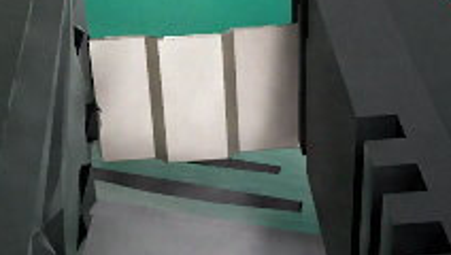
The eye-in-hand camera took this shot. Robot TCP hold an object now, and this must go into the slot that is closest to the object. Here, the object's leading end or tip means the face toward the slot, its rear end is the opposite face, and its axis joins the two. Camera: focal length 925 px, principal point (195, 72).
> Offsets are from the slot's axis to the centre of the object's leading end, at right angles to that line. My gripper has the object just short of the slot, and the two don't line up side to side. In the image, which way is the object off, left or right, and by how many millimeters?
Right, 0.6 mm
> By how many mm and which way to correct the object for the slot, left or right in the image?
0.6 mm left
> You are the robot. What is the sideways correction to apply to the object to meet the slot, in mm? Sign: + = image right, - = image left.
-0.6 mm
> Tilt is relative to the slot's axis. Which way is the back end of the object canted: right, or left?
It's canted left.
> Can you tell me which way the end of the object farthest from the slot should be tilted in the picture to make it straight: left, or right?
Right
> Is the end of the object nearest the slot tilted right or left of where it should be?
right
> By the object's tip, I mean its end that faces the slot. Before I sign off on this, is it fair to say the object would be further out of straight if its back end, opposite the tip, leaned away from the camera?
No
